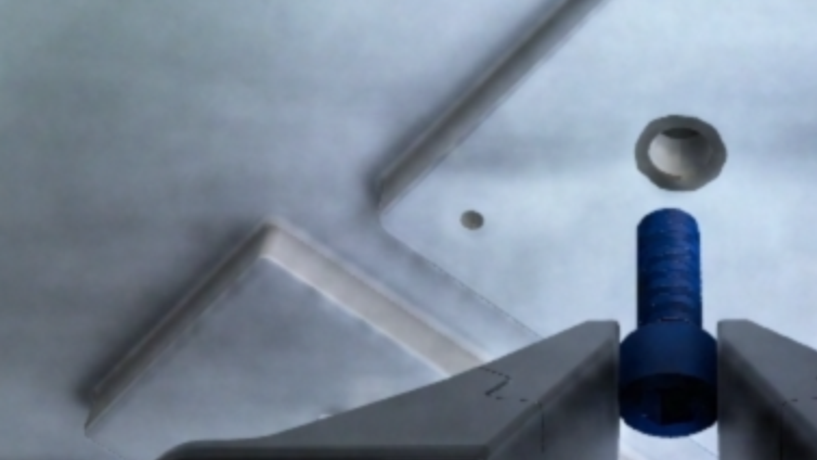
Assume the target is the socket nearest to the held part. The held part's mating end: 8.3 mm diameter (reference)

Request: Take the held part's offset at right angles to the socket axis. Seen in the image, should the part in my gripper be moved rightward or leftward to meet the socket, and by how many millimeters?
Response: Rightward, 1.6 mm

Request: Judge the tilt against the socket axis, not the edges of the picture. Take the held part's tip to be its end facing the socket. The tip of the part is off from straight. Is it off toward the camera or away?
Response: toward

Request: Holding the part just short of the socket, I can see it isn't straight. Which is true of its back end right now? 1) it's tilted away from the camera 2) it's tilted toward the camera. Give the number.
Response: 1

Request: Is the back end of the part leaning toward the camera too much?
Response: No
